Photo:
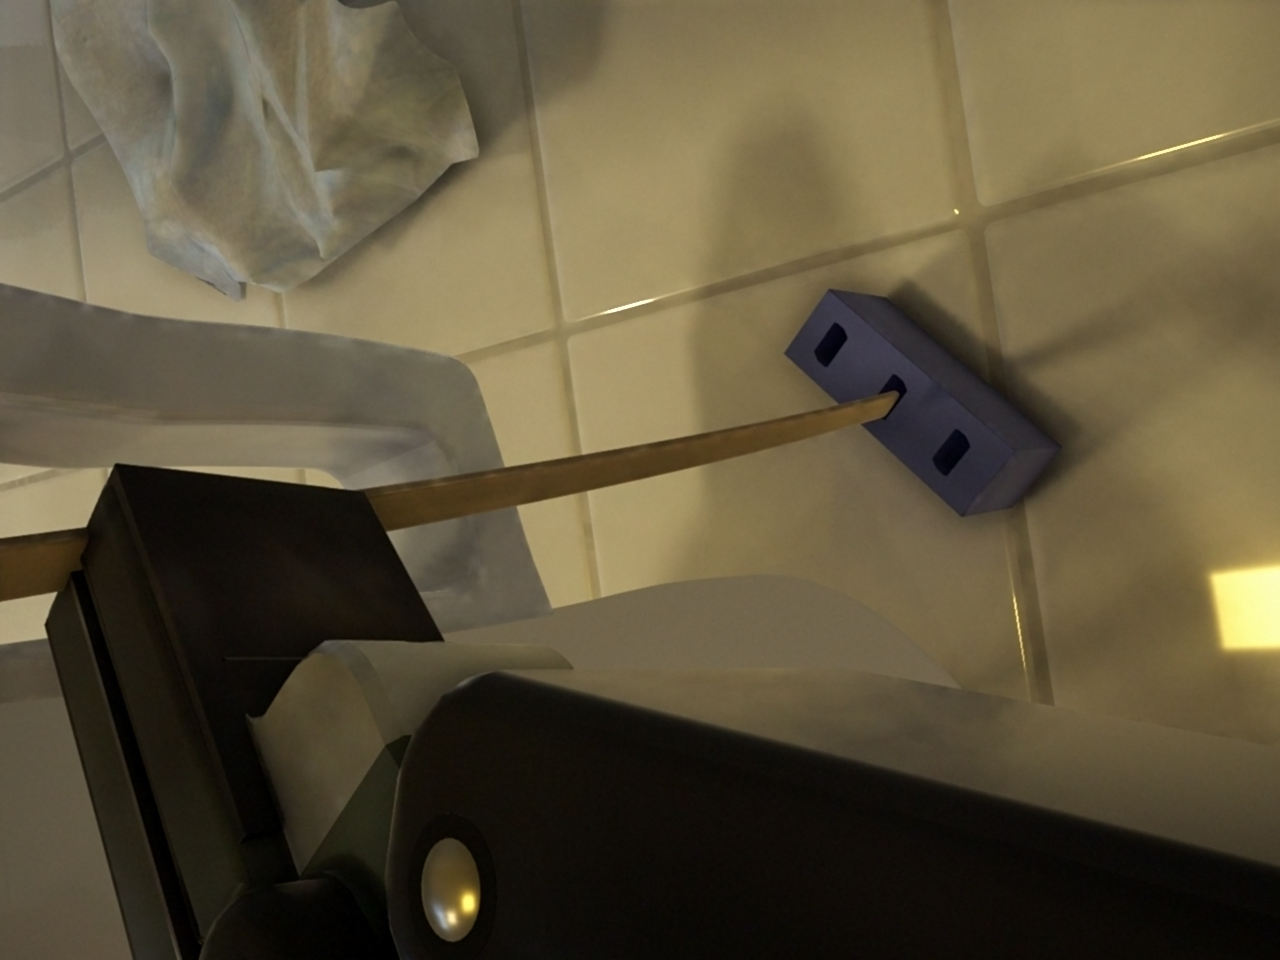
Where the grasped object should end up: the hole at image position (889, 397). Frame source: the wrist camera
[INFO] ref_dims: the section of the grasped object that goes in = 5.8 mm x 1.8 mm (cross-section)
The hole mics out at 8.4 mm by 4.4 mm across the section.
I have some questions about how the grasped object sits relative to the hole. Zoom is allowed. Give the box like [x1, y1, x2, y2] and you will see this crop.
[770, 310, 980, 520]
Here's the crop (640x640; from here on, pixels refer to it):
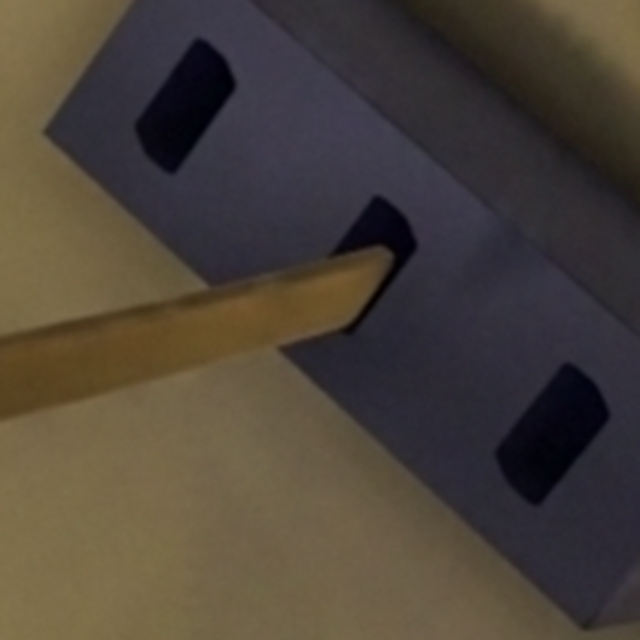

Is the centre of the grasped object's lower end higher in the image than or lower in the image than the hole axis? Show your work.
Leading end at (366, 285), hole at (362, 265)
Gap along the axis ≈ 12.2 mm
Pushed straight in, it lands at (454, 285)
Its miss has a component of 19.8 px toward the bottom of the picture
Scale that way ≈ 16.08 px/mm
Offset = 19.8 / 16.08 = 1.2 mm
Answer: Lower

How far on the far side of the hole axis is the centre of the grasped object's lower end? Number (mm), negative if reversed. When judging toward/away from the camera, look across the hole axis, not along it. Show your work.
Leading end at (366, 285), hole at (362, 265)
Gap along the axis ≈ 12.2 mm
Pushed straight in, it lands at (454, 285)
Its miss has a component of 91.7 px nearer to the camera
Scale that way ≈ 14.82 px/mm
Offset = 91.7 / 14.82 = 6.2 mm
Answer: -6.2

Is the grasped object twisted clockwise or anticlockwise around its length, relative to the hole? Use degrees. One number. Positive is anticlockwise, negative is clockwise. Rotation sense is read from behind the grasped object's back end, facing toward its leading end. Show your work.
Across its leading end, its midline runs from (357, 279) to (374, 292)
Matched to the hole, that would run from (357, 278) to (374, 292)
So it's rolled about 2° anticlockwise
Answer: +2

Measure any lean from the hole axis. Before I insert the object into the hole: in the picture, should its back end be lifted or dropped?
Lifted

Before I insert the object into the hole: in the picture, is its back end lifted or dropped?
Dropped

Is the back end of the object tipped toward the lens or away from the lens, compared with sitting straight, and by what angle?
Toward the lens, 5°

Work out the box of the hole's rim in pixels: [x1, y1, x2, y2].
[309, 197, 417, 333]

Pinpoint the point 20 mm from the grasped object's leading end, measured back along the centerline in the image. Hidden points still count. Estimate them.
(233, 309)

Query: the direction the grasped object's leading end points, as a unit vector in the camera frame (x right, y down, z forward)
[0.53, -0.12, 0.84]

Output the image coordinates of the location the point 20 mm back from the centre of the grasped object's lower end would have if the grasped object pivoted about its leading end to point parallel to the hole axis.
(204, 286)
